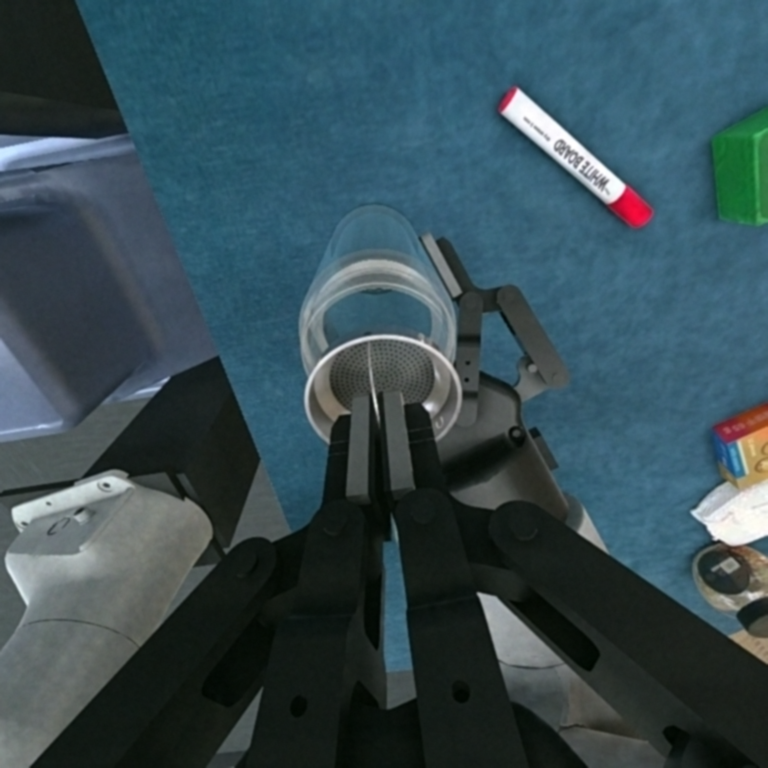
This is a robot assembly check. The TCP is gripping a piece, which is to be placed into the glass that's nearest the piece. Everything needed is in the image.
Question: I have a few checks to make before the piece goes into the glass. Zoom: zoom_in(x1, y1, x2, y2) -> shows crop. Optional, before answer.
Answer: zoom_in(240, 240, 520, 520)
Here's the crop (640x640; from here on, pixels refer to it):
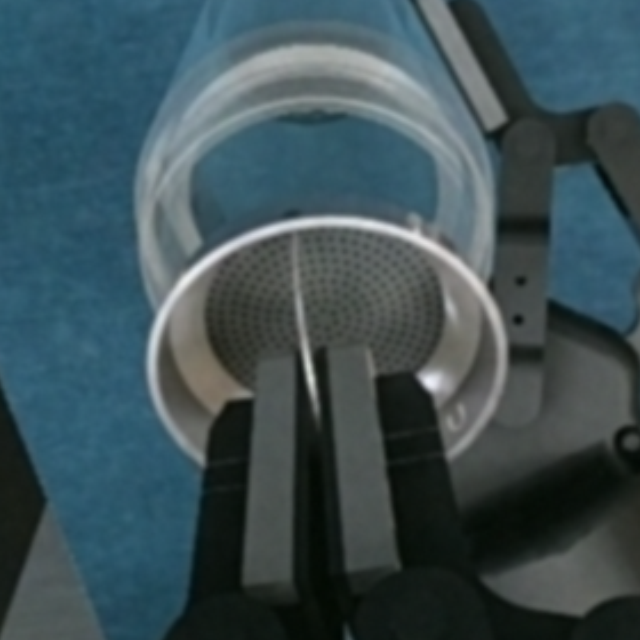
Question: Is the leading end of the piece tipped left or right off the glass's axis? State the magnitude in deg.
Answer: 0°
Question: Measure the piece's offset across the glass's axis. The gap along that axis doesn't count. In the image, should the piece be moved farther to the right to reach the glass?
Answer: No
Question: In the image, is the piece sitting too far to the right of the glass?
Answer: Yes
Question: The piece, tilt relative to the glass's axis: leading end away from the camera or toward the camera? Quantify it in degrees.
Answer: toward, 4°
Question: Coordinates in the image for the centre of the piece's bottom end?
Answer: (325, 319)
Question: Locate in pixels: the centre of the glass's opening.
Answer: (317, 267)
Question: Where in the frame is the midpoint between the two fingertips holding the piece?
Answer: (328, 429)
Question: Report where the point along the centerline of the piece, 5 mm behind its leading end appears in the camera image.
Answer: (326, 337)
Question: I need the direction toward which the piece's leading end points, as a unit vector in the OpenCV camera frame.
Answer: [-0.04, -0.58, 0.82]
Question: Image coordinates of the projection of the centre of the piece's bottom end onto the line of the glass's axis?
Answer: (319, 322)
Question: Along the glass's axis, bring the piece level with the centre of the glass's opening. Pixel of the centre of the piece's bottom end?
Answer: (322, 263)
